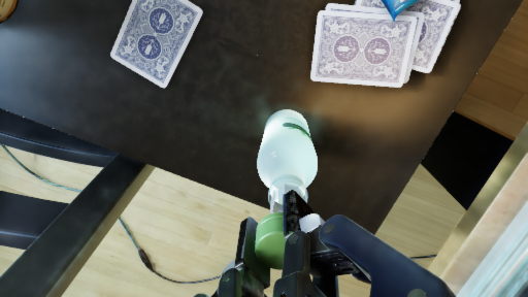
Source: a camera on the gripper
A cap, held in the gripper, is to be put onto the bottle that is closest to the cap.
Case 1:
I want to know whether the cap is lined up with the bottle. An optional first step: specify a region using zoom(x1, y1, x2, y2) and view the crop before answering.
zoom(230, 170, 340, 280)
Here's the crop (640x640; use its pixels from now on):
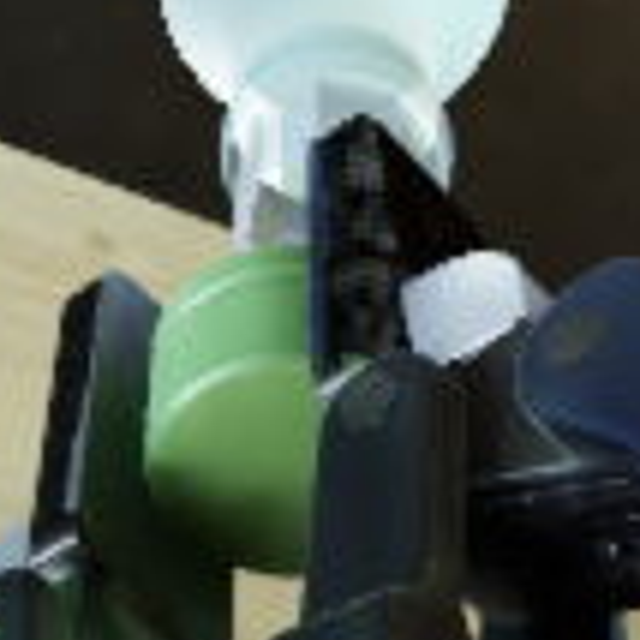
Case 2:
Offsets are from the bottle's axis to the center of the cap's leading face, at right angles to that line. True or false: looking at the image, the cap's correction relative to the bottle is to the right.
True
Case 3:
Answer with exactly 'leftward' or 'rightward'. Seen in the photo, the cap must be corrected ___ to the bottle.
rightward
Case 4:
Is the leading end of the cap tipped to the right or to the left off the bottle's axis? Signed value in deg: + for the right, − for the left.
-1
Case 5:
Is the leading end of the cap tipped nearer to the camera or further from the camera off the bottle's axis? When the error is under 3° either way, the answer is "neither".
Nearer
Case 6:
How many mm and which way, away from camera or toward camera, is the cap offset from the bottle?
5.3 mm away from the camera.
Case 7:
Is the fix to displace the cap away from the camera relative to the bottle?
No
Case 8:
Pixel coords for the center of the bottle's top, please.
(337, 225)
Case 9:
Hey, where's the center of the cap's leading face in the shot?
(293, 356)
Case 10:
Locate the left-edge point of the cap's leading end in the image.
(153, 355)
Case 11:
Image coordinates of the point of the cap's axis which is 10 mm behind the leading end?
(293, 428)
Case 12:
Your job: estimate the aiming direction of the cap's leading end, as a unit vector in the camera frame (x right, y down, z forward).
[0.04, -0.45, 0.89]
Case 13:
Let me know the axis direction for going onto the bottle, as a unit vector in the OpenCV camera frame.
[0.06, -0.35, 0.93]
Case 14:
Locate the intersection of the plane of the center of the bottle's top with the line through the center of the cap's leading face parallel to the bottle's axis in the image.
(295, 268)
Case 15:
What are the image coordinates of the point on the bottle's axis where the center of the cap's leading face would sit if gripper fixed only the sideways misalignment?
(339, 310)
